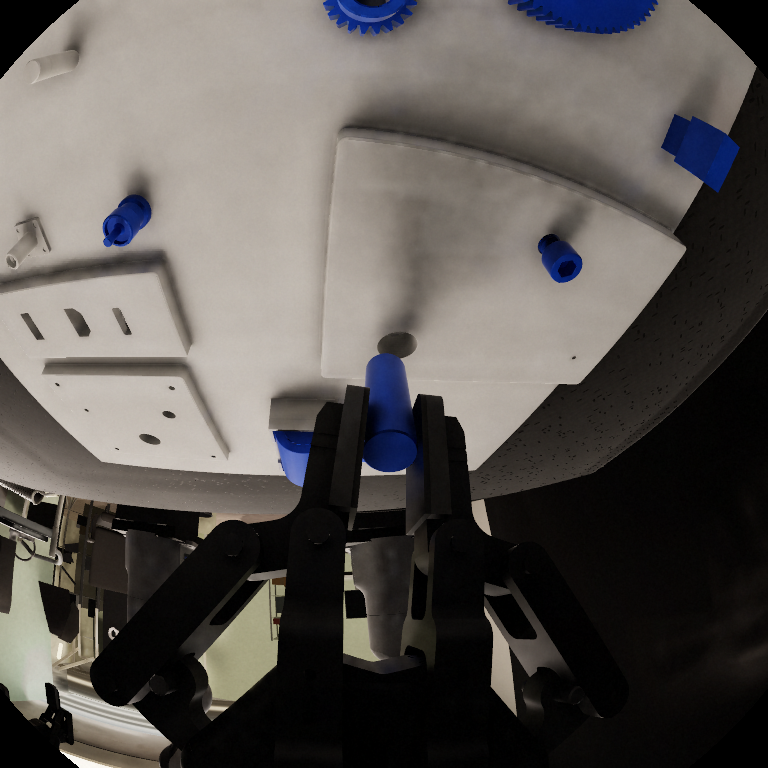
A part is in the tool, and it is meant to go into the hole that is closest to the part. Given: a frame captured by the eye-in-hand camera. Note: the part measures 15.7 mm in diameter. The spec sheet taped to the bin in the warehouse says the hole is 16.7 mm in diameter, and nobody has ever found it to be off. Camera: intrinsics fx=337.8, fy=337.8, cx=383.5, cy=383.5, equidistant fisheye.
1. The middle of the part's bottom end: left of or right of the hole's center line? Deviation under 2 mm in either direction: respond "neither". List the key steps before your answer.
Leading end at (385,370), hole at (397,346)
Gap along the axis ≈ 11.9 mm
Pushed straight in, it lands at (382,348)
Its miss has a component of 14.9 px left
Scale that way ≈ 2.4 px/mm
Offset = 14.9 / 2.4 = 6.2 mm
Final answer: Left
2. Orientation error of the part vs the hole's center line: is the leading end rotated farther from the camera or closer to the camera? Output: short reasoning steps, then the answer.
If it were straight, the part would be seen about 53° from end-on
It's seen about 27° from end-on
Its back end leans 53 - 27 = 26° closer to the camera, so its leading end points farther from the camera
Final answer: Farther
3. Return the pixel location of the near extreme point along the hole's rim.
(396,332)
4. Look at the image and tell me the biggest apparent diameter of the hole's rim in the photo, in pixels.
40
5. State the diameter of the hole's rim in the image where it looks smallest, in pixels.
26
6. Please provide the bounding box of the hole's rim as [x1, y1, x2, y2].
[377, 332, 417, 358]
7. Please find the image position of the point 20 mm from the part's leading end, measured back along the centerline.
(387,397)
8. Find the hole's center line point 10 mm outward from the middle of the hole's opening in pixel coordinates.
(400,364)
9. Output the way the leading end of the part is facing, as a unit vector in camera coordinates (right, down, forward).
[-0.02, -0.49, 0.87]
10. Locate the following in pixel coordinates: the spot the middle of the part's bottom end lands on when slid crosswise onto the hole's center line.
(401,368)
